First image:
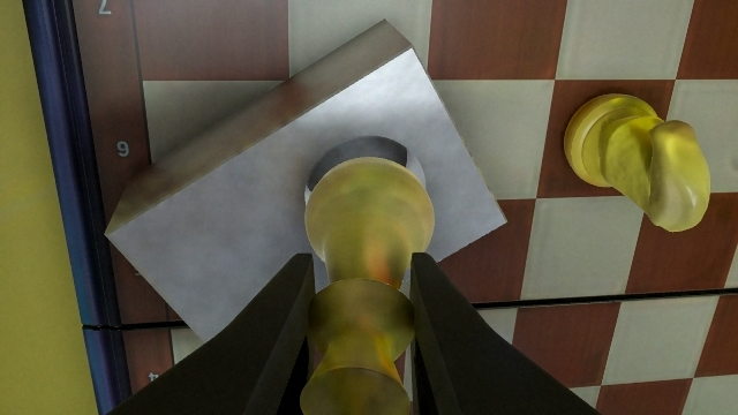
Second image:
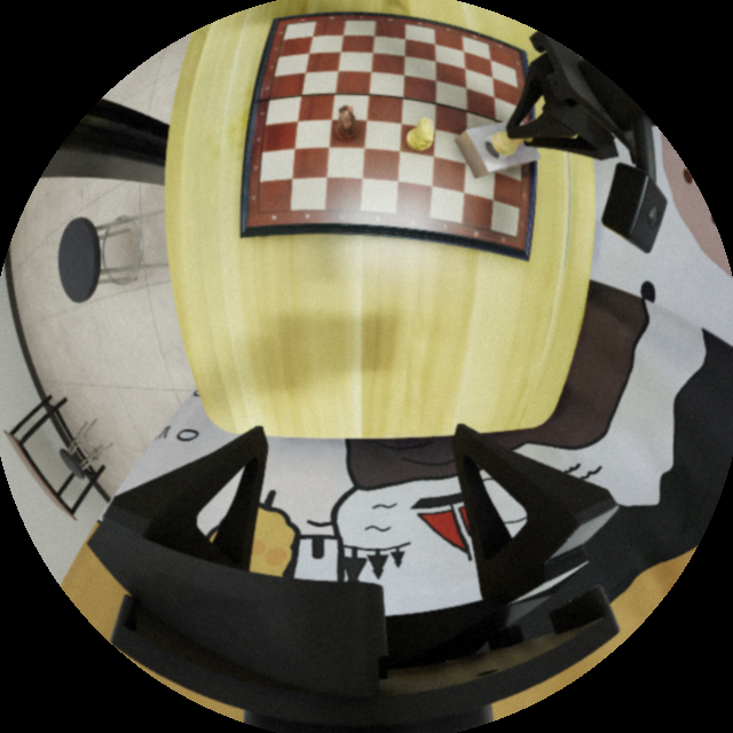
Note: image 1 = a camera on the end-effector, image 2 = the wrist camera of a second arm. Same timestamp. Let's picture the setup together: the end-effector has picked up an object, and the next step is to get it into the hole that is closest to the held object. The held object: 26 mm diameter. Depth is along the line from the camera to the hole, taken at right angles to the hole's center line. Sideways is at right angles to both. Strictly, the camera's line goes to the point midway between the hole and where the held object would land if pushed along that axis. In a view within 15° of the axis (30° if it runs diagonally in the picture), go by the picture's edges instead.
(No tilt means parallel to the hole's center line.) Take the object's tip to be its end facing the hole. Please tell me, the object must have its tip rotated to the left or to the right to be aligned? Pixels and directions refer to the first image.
To the left.
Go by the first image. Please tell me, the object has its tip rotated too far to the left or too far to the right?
Too far to the right.
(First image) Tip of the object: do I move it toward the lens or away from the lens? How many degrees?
Away from the lens, 5°
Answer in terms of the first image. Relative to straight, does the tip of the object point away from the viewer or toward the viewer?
toward
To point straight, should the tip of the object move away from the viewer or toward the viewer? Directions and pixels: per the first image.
away
